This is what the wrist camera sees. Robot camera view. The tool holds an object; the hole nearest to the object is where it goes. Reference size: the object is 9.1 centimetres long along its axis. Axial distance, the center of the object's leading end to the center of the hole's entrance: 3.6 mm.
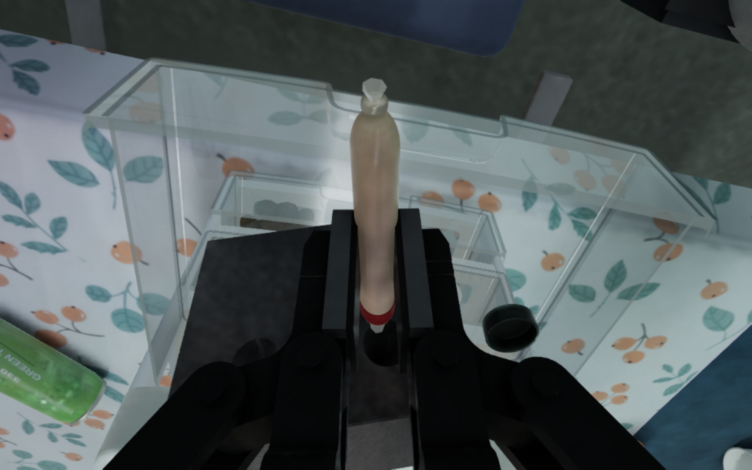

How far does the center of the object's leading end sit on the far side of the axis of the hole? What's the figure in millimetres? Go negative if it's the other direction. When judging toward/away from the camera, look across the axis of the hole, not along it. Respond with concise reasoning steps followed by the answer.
Leading end at (377, 324), hole at (386, 341)
Gap along the axis ≈ 3.6 mm
Pushed straight in, it lands at (378, 331)
Its miss has a component of 11.1 px to the far side
Scale that way ≈ 2.3 px/mm
Offset = 11.1 / 2.3 = 4.8 mm
=> 4.8

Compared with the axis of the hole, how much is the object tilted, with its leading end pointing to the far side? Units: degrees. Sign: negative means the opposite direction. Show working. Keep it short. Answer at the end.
Leading end at (377, 324)
50 mm back along its center line: (376, 226)
If it were straight, that would be at (364, 204)
The difference has a component of 20.6 px to the near side
At about 2.17 px/mm, that's 20.6 / 2.17 = 9.5 mm
Its tail end leans asin(9.5 / 50) = 11° that way, so its leading end points to the far side
=> 11
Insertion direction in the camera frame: [0.07, 0.78, 0.62]
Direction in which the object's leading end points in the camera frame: [0.01, 0.66, 0.75]
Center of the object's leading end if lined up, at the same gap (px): (385, 335)
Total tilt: 11°
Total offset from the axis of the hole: 5.4 mm
